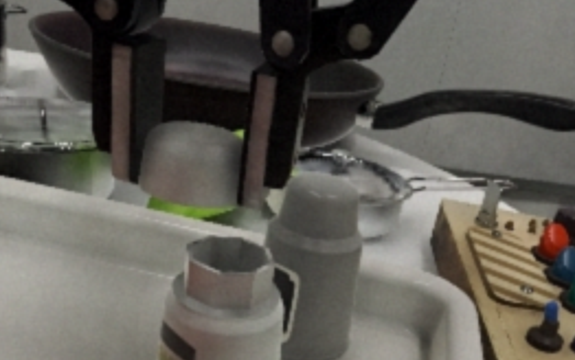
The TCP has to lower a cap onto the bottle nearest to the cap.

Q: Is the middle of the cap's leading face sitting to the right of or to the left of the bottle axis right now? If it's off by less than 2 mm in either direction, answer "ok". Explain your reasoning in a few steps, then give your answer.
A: Lower end at [195, 187], bottle at [230, 254]
Gap along the axis ≈ 14.2 mm
Pushed straight on, it lands at [192, 232]
Its miss has a component of 40.3 px to the left
Scale that way ≈ 3.43 px/mm
Offset = 40.3 / 3.43 = 11.7 mm
=> left
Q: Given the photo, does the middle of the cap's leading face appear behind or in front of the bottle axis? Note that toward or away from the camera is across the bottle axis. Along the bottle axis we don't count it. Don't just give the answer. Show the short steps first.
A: Lower end at [195, 187], bottle at [230, 254]
Gap along the axis ≈ 14.2 mm
Pushed straight on, it lands at [192, 232]
Its miss has a component of 17.9 px away from the viewer
Scale that way ≈ 1.42 px/mm
Offset = 17.9 / 1.42 = 12.6 mm
=> behind
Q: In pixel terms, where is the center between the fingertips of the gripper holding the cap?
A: [197, 185]
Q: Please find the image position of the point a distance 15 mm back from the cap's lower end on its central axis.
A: [199, 136]
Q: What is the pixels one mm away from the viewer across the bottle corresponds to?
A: 1.5
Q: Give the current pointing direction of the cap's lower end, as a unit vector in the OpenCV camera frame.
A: [-0.19, 0.86, 0.48]
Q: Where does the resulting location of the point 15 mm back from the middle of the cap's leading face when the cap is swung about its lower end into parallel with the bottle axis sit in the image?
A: [199, 137]
